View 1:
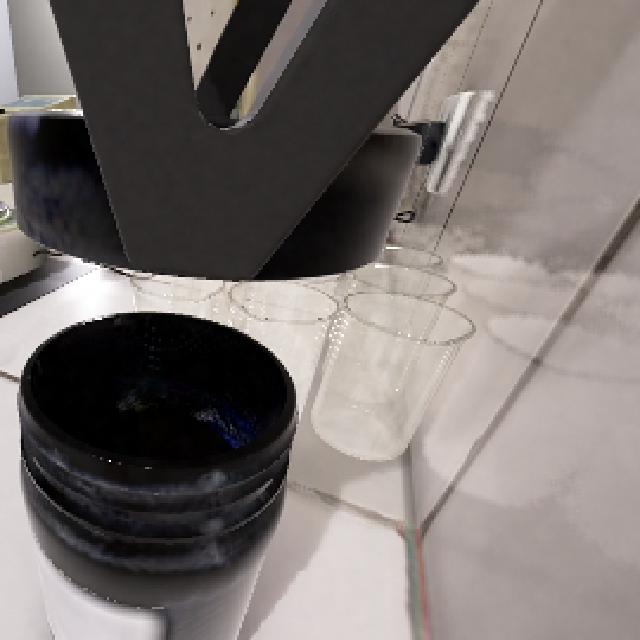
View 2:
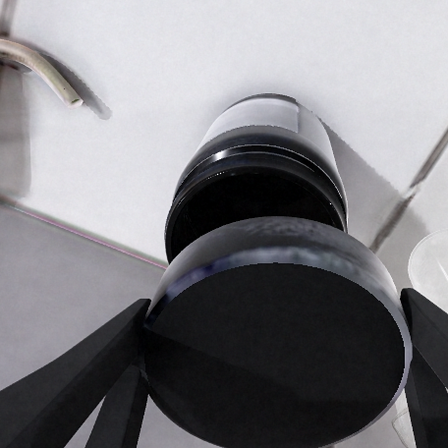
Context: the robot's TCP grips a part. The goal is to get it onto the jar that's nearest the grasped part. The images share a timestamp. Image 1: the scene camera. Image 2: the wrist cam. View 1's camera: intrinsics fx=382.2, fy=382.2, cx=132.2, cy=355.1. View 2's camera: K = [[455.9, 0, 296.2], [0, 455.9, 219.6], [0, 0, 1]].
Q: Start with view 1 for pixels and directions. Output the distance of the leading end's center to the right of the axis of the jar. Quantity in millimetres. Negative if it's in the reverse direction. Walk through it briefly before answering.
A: Leading end at [190, 222], jar at [156, 366]
Gap along the axis ≈ 28.4 mm
Pushed straight on, it lands at [178, 349]
Its miss has a component of 21.0 px right
Scale that way ≈ 4.49 px/mm
Offset = 21.0 / 4.49 = 4.7 mm
Final answer: 4.7

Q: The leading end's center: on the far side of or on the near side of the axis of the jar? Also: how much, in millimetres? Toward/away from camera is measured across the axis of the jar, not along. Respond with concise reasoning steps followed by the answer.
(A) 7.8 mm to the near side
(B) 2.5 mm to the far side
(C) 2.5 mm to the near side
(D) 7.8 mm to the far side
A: View 1: leading end at [190, 222], jar at [156, 366]
View 2: leading end at [277, 322], jar at [255, 251]
Let g be the gap along the axis, d the offset away from view 1's camera, and s the offset to the right in view 1
s ≈ 4.7 mm
In view 1 it looks 28.0 mm out along the axis: 0.84 g + 0.54 d - 0.02 s = 28.0
In view 2 it looks 8.1 mm across the axis (right is positive): 1.0 d + 0.07 s = 8.1
Solving: g = 28.4 mm, d = 7.8 mm
Final answer: D
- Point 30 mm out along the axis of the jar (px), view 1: [164, 222]
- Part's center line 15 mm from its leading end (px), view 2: [275, 364]
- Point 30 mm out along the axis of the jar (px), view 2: [248, 310]
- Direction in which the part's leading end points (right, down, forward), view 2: [-0.02, -0.47, 0.88]
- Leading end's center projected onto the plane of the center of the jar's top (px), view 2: [279, 265]
